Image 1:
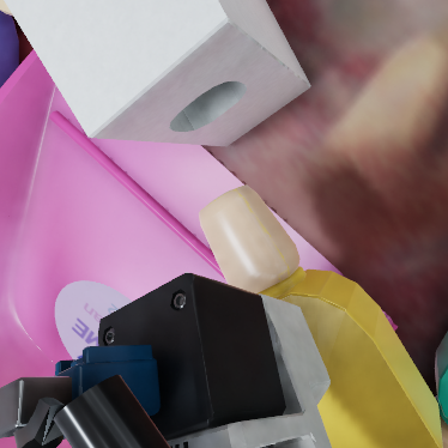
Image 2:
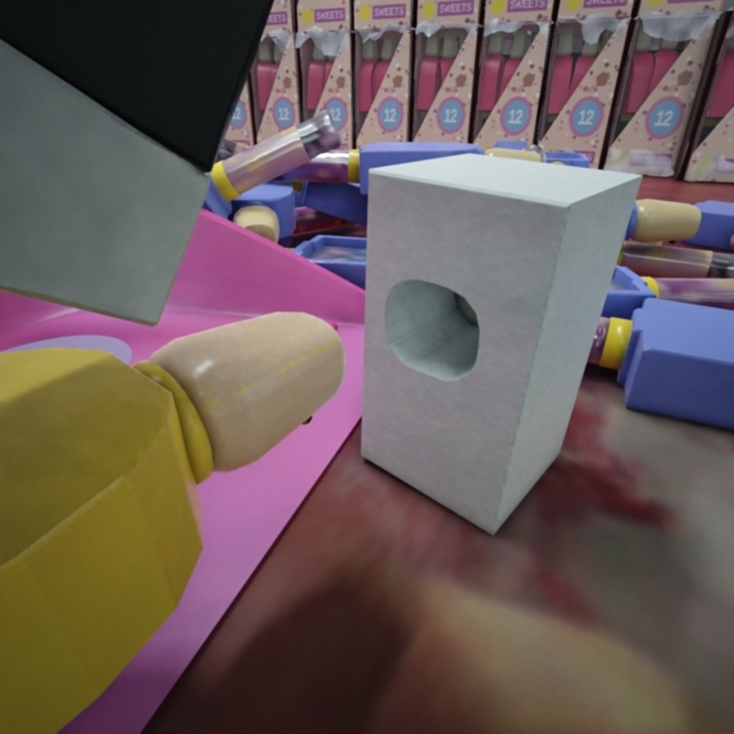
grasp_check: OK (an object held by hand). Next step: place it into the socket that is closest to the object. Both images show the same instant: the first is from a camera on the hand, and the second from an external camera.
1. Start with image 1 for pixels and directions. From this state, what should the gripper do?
Move the object 11 mm to the right and 3 mm nearer to the camera. Then slide it straight in.
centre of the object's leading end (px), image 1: [221, 196]
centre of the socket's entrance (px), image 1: [208, 108]
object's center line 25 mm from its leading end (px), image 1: [258, 257]
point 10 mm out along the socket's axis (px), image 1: [224, 135]
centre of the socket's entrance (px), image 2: [428, 330]
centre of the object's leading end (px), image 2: [318, 347]
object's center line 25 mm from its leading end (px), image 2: [224, 395]
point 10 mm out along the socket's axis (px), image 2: [404, 344]
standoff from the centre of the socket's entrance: 27 mm
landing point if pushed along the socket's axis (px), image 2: [391, 312]
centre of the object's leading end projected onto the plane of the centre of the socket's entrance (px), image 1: [181, 127]
